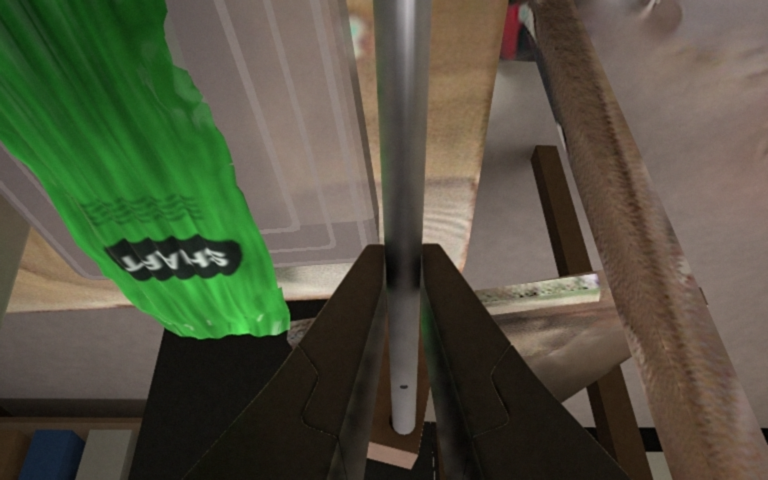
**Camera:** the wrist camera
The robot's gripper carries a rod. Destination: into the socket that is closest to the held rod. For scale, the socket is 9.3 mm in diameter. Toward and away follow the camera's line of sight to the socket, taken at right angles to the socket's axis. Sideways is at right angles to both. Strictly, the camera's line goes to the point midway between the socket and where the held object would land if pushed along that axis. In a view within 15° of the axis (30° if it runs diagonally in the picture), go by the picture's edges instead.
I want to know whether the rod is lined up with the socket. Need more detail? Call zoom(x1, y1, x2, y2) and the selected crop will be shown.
zoom(330, 380, 430, 480)
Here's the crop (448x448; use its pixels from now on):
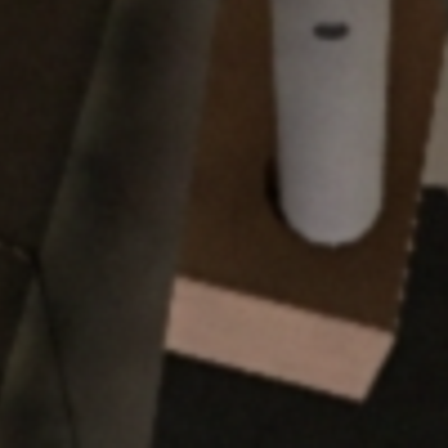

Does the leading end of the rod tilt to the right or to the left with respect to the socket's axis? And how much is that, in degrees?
8° right

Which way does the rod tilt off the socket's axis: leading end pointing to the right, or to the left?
right

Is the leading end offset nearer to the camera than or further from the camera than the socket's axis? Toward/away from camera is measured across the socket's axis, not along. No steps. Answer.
nearer
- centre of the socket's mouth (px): (319,182)
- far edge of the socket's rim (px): (339,131)
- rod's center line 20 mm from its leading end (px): (330,97)
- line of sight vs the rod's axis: 20°
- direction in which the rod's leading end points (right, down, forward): [0.03, 0.61, 0.79]
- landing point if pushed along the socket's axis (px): (316,234)
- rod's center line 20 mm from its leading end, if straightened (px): (369,101)
